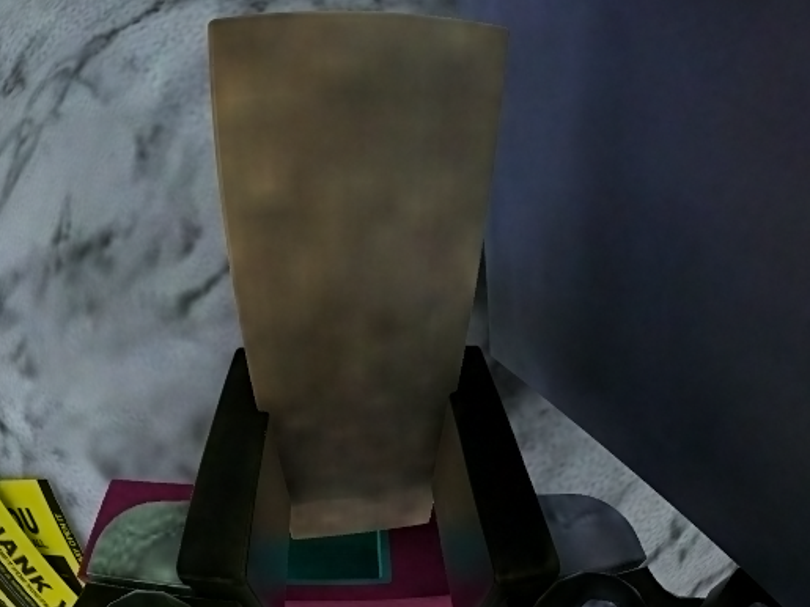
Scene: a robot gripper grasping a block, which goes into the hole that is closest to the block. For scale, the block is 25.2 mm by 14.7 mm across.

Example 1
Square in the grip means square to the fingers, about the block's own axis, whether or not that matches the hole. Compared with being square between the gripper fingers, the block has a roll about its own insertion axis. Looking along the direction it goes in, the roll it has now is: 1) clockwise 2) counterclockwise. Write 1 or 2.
2

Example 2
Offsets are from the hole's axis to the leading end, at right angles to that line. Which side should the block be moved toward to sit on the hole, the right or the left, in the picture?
left

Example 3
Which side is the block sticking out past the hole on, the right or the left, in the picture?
right

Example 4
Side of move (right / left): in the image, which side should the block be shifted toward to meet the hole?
Left

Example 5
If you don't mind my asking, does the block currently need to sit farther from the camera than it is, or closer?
closer

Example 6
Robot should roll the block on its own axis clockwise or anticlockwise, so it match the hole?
clockwise

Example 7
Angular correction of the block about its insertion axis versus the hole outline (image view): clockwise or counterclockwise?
clockwise

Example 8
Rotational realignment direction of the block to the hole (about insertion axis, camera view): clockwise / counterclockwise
clockwise
